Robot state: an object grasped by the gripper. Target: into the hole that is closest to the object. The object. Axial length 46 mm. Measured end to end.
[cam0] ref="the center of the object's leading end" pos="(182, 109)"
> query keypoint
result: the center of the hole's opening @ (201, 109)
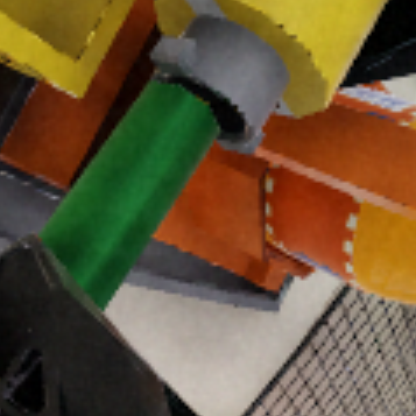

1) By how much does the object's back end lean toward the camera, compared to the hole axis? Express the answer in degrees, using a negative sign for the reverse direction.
8
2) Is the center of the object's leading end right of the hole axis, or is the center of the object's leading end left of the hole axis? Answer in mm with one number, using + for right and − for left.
-3
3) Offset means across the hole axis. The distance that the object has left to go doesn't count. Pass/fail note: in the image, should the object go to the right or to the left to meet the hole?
To the right
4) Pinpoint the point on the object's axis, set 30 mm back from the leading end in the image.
(82, 255)
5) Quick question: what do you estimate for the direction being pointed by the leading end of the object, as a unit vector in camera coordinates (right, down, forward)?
[0.51, -0.69, 0.52]
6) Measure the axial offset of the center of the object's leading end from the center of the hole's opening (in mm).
2 mm
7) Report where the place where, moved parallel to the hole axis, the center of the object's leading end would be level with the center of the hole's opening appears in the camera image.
(188, 100)
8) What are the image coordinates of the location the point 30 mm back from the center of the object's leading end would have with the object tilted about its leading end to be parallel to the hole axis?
(78, 259)
